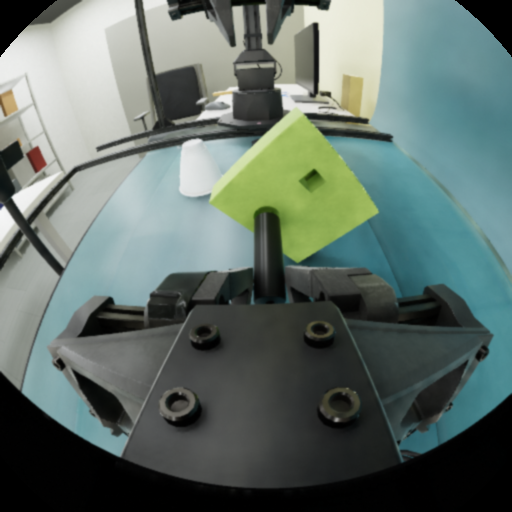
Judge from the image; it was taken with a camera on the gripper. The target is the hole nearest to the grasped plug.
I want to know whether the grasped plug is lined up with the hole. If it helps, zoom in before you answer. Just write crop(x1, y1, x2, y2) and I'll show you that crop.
crop(200, 170, 330, 300)
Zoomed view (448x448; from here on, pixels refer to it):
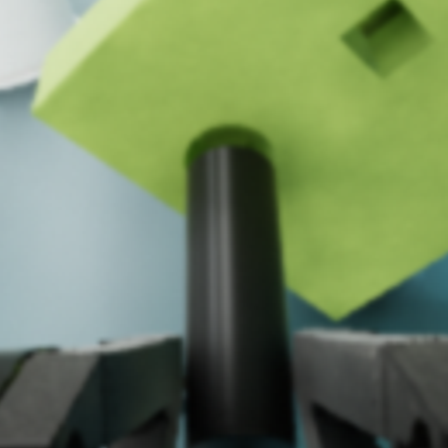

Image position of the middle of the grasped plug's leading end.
x=230, y=174

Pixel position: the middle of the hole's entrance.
x=229, y=161

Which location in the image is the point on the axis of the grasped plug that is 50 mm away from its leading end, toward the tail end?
x=238, y=356

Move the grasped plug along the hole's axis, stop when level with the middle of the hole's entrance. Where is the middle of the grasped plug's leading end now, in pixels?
x=229, y=154

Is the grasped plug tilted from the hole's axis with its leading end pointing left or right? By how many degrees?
right, 1°

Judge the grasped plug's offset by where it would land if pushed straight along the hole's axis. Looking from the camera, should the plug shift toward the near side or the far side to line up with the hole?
Far side

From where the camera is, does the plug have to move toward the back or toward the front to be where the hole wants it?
back

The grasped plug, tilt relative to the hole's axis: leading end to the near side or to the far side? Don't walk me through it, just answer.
near side

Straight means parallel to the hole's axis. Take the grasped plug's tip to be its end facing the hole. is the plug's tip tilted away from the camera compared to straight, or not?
no

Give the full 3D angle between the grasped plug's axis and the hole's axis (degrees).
8°
